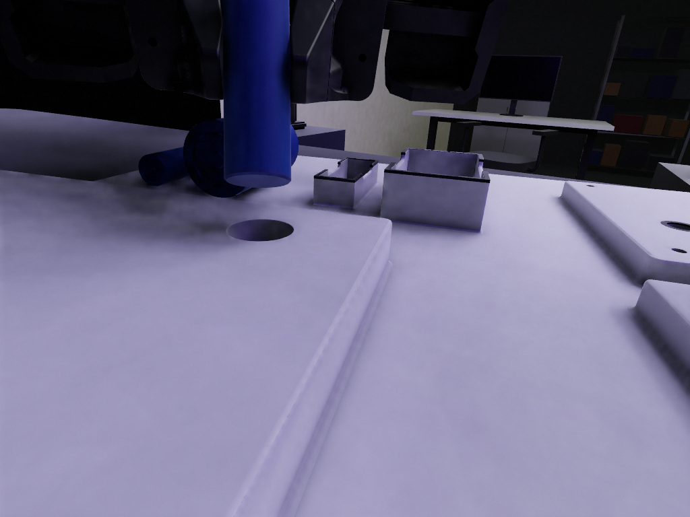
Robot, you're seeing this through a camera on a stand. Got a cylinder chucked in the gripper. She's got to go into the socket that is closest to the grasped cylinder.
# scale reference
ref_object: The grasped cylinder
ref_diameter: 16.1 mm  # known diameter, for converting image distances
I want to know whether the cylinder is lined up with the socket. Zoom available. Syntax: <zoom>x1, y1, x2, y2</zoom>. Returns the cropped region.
<zoom>50, 0, 470, 420</zoom>
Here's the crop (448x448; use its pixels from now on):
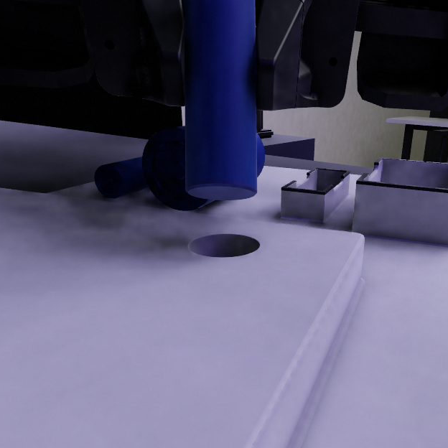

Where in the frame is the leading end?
(222, 193)

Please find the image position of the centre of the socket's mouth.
(224, 244)

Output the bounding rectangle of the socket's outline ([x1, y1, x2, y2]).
[188, 233, 259, 256]

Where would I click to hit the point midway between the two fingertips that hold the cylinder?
(227, 90)

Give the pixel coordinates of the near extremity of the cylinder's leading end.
(222, 185)

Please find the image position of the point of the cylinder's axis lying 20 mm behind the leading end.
(221, 107)

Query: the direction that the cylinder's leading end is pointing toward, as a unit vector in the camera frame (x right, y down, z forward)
[0.01, 1.00, -0.02]

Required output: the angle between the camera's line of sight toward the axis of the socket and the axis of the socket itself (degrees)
71 deg

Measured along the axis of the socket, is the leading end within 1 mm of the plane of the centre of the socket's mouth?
No

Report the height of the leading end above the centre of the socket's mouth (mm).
12 mm

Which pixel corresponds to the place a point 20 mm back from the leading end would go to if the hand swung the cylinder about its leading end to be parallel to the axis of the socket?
(218, 100)

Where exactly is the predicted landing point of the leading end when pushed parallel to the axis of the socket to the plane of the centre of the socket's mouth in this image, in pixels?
(223, 244)

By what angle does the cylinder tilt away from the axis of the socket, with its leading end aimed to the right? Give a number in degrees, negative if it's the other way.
-1

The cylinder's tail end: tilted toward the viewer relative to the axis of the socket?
No

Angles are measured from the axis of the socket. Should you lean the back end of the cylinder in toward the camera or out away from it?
toward
